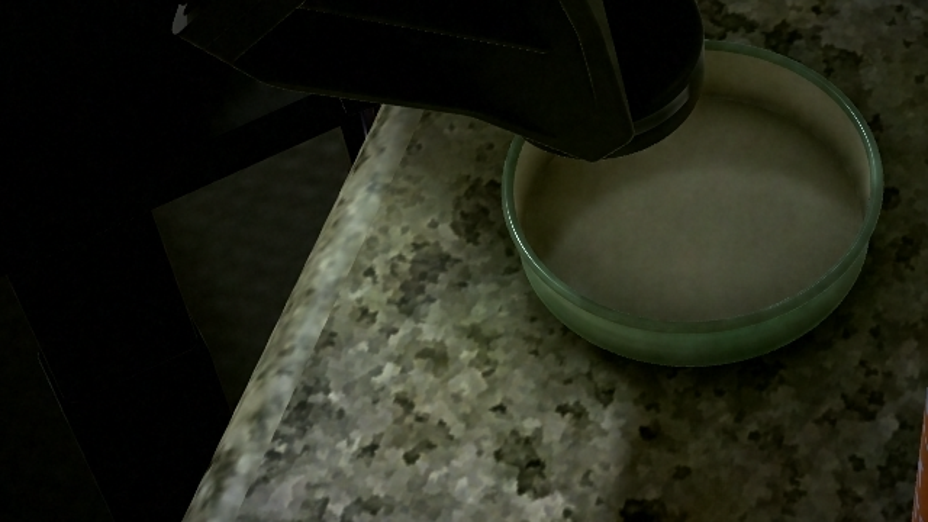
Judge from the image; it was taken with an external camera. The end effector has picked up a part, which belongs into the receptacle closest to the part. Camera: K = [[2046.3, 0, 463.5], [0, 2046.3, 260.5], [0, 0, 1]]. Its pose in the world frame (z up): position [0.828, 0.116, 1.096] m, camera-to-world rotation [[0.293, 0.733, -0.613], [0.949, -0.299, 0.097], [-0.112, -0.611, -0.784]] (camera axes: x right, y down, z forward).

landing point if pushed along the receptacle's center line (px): (604, 144)
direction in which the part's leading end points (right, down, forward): [0.12, 0.56, 0.82]

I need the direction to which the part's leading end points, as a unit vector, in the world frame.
[-0.06, 0.03, -1.00]

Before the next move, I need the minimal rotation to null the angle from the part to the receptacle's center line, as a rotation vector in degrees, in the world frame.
[-2, -3, 0]

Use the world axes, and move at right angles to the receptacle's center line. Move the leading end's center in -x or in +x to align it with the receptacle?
+x

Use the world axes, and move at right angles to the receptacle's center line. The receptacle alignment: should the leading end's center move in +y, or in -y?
+y

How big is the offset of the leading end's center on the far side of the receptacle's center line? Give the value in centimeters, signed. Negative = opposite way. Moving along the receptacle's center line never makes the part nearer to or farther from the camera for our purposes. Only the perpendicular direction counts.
+0.94

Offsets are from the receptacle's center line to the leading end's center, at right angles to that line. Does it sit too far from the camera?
Yes.
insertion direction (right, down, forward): [0.11, 0.61, 0.78]
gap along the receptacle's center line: 1.96 cm
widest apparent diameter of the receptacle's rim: 359 px
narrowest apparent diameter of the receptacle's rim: 273 px
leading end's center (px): (598, 77)

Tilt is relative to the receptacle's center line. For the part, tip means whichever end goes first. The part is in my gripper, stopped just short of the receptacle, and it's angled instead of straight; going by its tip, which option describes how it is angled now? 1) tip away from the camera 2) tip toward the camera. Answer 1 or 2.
1

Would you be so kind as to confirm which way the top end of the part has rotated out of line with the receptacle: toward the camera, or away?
Toward
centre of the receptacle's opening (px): (690, 175)
